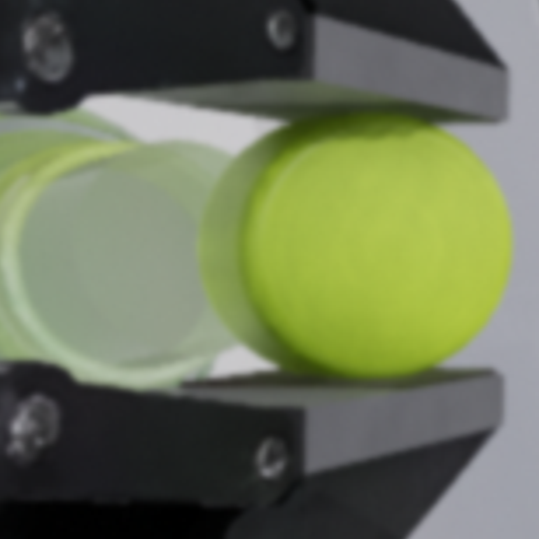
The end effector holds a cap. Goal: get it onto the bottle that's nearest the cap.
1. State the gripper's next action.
Swing the cap's back end 5° up in the image and 16° away from the camera, pivoting on its leading end. Move the cap 4.2 mm up in the image and 4.7 mm towards the camera. Then slide it straight on.
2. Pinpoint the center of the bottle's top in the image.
(192, 247)
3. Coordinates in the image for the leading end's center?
(343, 246)
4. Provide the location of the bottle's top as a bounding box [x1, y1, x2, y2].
[72, 142, 296, 355]
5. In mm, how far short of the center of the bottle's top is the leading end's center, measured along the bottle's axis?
19.0 mm
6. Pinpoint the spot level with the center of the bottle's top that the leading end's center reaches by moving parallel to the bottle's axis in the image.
(240, 271)
